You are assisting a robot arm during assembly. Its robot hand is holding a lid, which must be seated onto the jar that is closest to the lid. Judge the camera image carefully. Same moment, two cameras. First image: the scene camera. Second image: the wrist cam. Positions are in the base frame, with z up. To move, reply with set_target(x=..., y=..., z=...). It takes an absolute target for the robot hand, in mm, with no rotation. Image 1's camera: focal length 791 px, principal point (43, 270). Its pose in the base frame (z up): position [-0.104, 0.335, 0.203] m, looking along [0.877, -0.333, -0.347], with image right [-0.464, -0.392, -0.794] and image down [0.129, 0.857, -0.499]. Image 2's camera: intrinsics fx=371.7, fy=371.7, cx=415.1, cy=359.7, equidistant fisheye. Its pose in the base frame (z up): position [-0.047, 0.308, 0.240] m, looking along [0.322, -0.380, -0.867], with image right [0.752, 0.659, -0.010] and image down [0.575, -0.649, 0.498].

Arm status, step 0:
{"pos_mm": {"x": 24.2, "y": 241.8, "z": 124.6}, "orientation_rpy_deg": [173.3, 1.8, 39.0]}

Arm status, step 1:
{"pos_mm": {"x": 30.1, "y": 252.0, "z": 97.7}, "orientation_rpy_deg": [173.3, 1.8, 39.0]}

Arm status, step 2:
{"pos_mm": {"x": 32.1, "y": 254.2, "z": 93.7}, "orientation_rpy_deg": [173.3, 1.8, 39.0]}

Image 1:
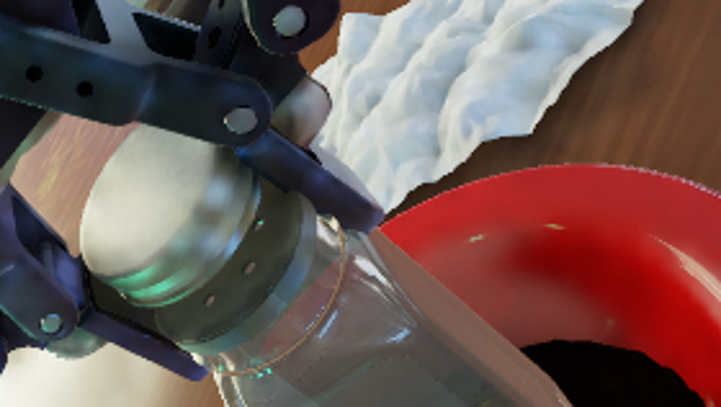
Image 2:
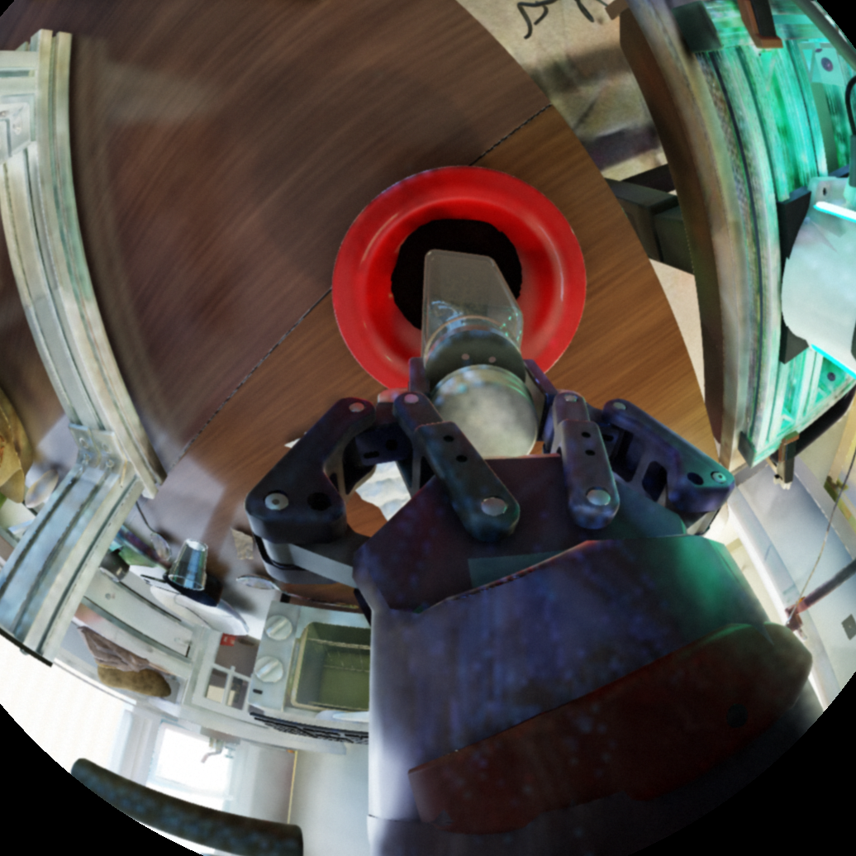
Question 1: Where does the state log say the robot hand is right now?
{"x": 32.1, "y": 254.2, "z": 93.7}
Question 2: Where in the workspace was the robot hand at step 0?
{"x": 24.2, "y": 241.8, "z": 124.6}
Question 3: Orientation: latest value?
[173.3, 1.8, 39.0]
